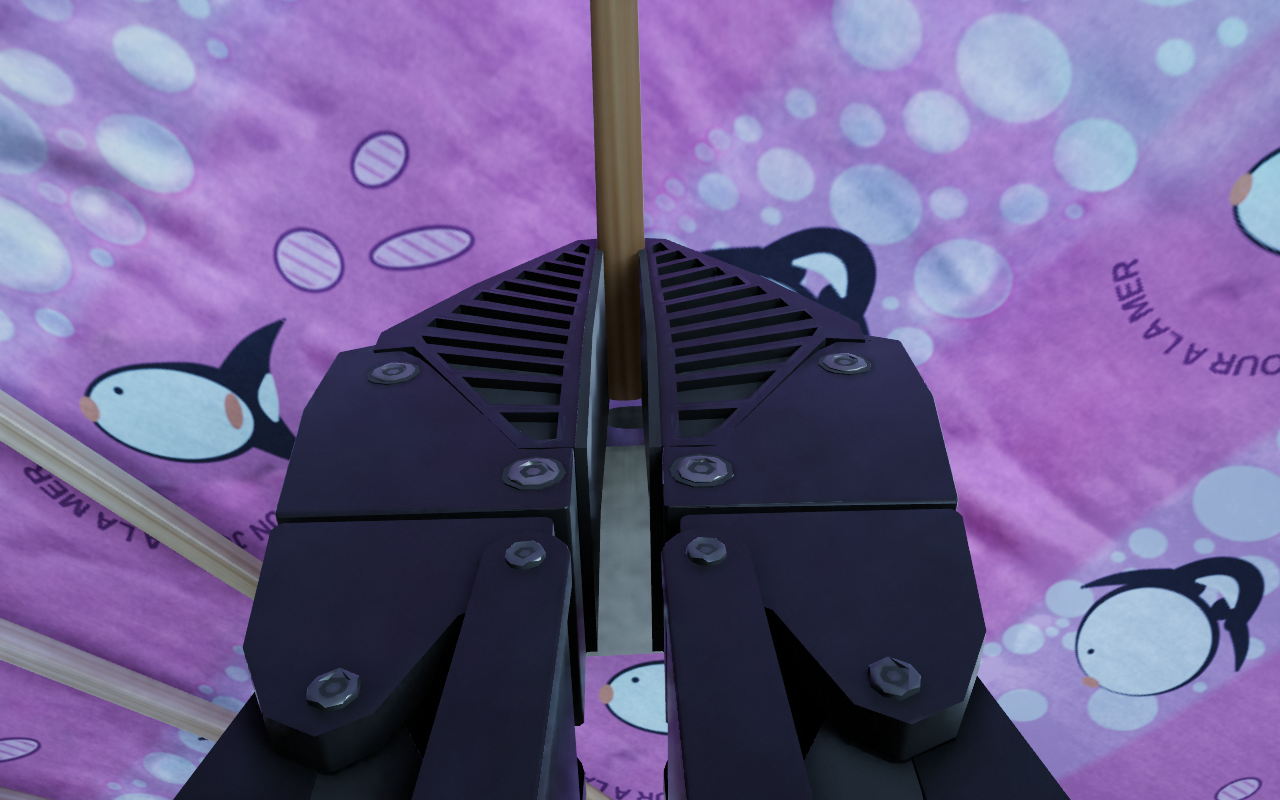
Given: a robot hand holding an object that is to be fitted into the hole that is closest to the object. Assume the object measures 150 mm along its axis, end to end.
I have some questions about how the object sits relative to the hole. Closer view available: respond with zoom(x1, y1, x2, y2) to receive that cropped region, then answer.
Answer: zoom(550, 270, 780, 500)
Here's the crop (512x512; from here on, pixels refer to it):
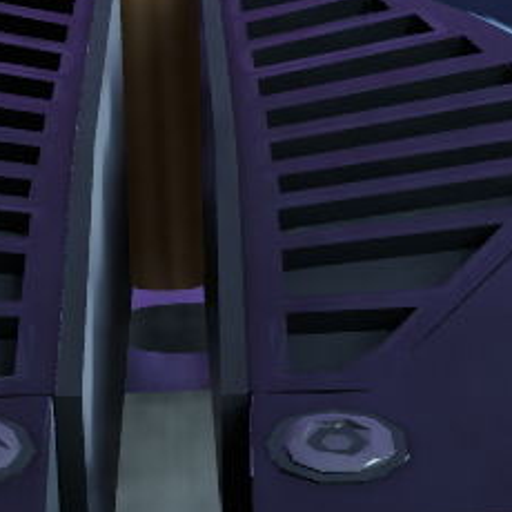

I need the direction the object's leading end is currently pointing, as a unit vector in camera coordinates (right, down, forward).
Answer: [0.02, 0.90, 0.44]

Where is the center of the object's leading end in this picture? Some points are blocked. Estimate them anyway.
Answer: (167, 282)

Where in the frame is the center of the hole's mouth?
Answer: (192, 327)

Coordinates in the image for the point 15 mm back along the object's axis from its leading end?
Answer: (162, 95)

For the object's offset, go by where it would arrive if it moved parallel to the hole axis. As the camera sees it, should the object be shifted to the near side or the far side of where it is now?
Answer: the near side

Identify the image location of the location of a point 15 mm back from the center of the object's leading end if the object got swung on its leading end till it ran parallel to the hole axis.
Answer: (161, 96)

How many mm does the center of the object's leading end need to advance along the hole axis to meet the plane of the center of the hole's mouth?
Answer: 3.0 mm

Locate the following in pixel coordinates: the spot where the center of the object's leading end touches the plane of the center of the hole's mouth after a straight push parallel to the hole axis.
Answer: (168, 317)

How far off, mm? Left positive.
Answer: 1.7 mm

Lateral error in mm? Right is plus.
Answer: -1.7 mm

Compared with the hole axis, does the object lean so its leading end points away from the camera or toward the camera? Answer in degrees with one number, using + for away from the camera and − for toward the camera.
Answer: -0.8
